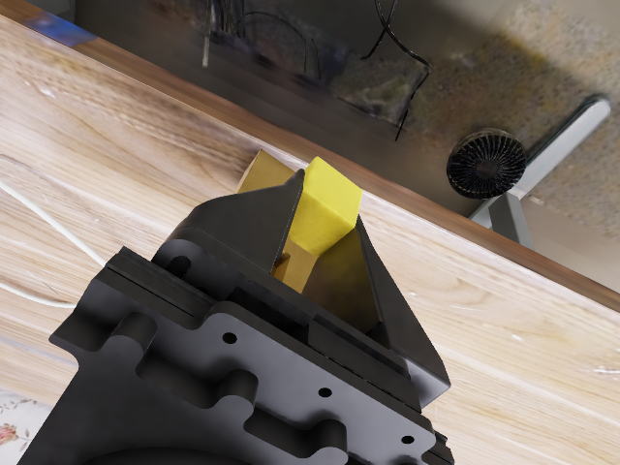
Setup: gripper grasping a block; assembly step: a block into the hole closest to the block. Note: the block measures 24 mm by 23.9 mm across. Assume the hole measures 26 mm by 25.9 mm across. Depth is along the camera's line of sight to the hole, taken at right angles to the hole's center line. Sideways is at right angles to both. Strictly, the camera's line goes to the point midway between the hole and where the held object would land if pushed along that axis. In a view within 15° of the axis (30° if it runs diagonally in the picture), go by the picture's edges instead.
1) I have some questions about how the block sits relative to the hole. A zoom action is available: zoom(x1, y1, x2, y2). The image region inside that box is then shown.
zoom(180, 140, 380, 340)
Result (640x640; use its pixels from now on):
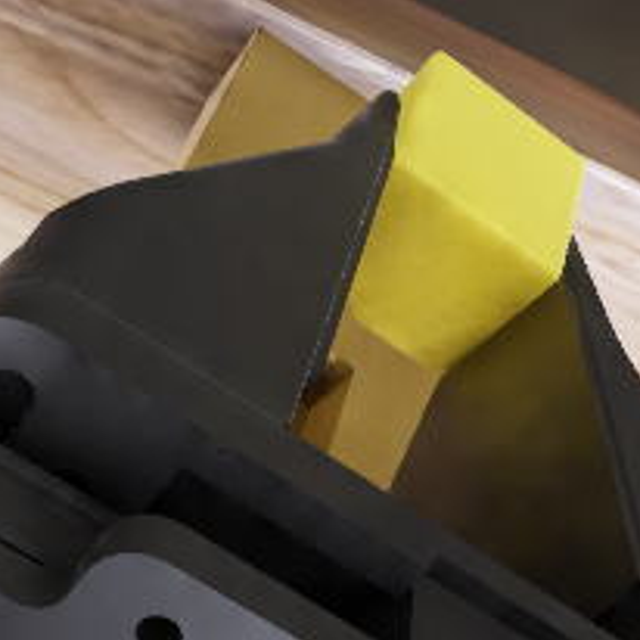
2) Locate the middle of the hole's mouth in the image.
(262,386)
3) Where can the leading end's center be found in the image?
(387,268)
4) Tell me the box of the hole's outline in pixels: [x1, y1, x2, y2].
[155, 280, 355, 498]
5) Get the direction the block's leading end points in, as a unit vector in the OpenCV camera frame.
[-0.56, 0.53, 0.64]
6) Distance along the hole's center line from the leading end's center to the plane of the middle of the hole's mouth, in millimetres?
32.8 mm
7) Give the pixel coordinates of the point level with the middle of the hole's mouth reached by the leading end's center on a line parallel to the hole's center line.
(266,387)
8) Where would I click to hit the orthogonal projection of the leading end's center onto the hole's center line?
(383,267)
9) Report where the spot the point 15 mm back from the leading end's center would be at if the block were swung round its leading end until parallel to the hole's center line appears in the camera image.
(454,202)
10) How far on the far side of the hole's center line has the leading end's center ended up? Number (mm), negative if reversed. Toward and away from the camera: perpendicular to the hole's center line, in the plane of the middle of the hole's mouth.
0.5
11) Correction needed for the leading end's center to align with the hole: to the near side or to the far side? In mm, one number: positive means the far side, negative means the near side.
-0.5
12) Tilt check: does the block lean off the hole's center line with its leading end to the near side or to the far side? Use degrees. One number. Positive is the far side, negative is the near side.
-1
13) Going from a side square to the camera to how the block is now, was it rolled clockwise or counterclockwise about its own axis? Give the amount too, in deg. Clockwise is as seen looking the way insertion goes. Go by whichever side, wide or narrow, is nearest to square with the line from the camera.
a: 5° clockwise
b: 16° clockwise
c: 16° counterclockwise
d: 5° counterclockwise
c
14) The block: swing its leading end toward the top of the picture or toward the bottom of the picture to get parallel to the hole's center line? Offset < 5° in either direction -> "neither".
neither
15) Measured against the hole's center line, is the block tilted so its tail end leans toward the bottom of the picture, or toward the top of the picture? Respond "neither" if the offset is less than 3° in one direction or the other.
neither
